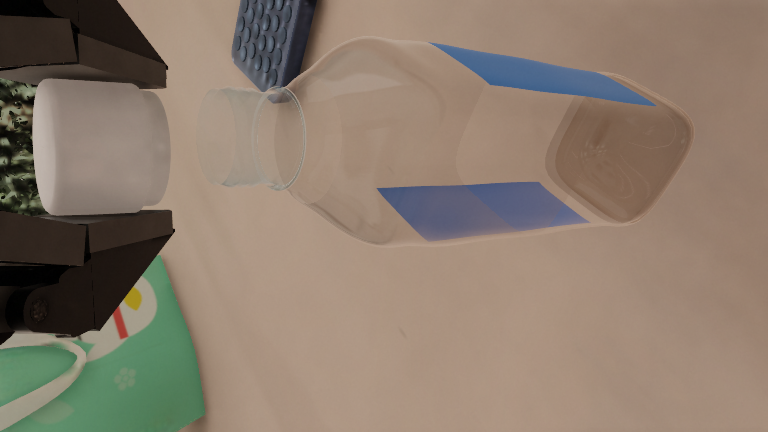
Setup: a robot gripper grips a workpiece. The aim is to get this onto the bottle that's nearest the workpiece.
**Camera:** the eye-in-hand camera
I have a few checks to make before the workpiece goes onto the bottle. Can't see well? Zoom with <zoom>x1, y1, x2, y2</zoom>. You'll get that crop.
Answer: <zoom>0, 20, 310, 330</zoom>
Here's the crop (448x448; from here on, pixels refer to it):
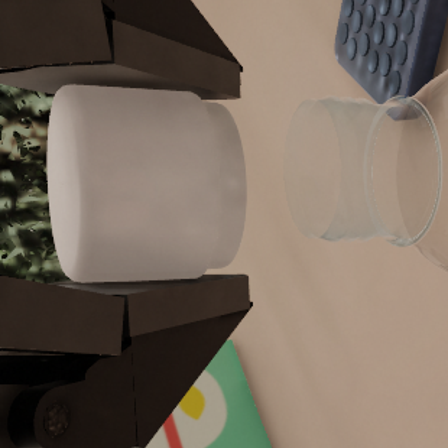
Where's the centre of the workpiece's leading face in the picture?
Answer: [219, 186]
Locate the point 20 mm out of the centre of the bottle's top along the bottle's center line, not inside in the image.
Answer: [208, 167]
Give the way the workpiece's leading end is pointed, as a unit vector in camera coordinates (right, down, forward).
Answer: [0.78, -0.06, 0.62]
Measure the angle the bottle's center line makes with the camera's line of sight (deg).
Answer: 66°
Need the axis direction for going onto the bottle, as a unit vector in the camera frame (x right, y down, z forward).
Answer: [0.78, -0.06, 0.63]
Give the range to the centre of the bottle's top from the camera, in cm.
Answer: 16.4 cm
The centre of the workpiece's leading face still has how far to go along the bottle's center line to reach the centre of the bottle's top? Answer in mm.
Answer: 16.2 mm
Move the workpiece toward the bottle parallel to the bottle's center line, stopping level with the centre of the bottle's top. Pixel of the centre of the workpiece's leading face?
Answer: [306, 187]
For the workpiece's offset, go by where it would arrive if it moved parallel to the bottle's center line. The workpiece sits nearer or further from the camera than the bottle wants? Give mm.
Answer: Further, 6.7 mm.
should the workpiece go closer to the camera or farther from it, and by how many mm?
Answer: closer to the camera, 6.7 mm
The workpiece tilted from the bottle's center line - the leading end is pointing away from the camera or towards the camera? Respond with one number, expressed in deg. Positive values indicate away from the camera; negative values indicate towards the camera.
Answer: -1
